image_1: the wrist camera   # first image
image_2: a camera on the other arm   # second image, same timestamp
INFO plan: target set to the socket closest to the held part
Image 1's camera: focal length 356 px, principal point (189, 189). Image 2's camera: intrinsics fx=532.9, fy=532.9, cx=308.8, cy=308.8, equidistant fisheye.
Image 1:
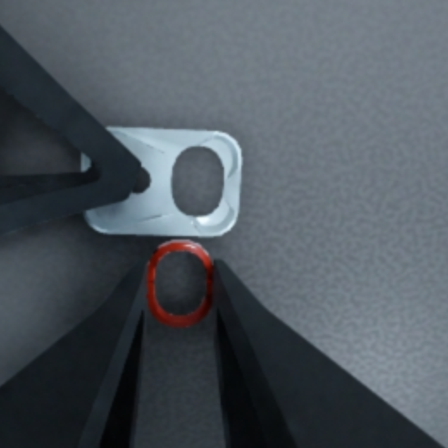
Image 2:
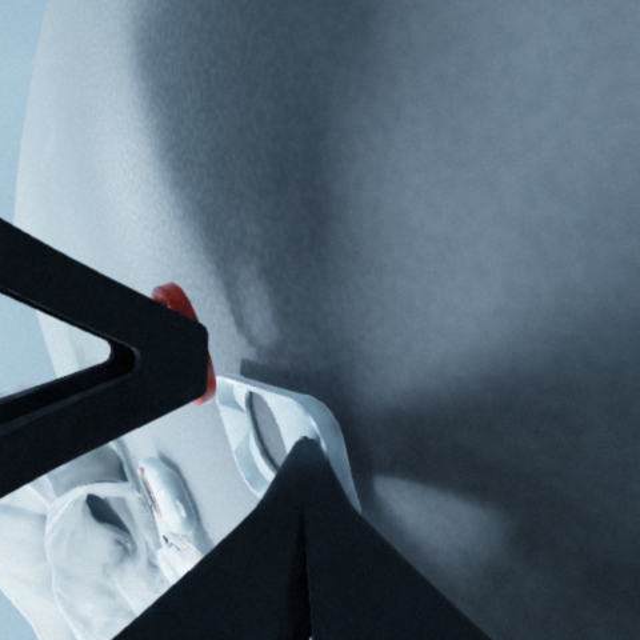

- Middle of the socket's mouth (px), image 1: (161, 183)
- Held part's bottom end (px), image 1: (179, 281)
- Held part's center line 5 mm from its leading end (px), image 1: (180, 287)
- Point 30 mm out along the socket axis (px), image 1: (157, 201)
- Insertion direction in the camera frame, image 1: [-0.04, -0.17, 0.99]
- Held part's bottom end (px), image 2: (190, 341)
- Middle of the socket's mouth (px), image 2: (273, 455)
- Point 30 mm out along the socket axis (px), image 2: (157, 508)
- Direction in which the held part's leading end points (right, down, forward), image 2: [0.80, -0.31, 0.51]
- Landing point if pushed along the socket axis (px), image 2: (224, 329)
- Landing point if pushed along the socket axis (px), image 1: (179, 270)
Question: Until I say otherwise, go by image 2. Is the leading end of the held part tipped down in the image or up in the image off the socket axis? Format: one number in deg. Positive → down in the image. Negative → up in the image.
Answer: -1
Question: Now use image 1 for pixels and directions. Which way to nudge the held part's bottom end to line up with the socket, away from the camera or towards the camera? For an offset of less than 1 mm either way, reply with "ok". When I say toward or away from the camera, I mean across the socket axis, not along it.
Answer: Towards
